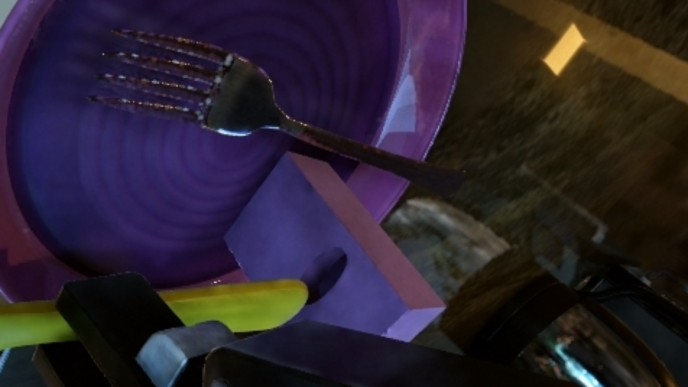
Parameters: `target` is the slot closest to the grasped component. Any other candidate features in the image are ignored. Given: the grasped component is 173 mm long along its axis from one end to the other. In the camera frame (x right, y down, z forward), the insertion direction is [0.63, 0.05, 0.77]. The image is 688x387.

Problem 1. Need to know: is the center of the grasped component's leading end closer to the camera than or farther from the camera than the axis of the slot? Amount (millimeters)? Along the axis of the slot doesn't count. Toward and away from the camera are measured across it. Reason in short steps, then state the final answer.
Leading end at (300, 303), slot at (320, 276)
Gap along the axis ≈ 9.7 mm
Pushed straight in, it lands at (317, 302)
Its miss has a component of 3.7 px farther from the camera
Scale that way ≈ 2.16 px/mm
Offset = 3.7 / 2.16 = 1.7 mm
Answer: farther, 1.7 mm
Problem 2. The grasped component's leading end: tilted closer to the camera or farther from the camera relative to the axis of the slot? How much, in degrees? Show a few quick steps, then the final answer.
If it were straight, the grasped component would be seen about 40° from end-on
It's seen about 44° from end-on
Its rear end leans 44 - 40 = 4° farther from the camera, so its leading end points closer to the camera
Answer: closer, 4°
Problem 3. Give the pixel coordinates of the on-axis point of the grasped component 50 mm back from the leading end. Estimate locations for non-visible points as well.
(179, 311)
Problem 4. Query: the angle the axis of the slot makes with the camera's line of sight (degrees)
37°
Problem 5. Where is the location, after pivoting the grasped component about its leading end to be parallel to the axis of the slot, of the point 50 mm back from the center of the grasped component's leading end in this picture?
(186, 308)
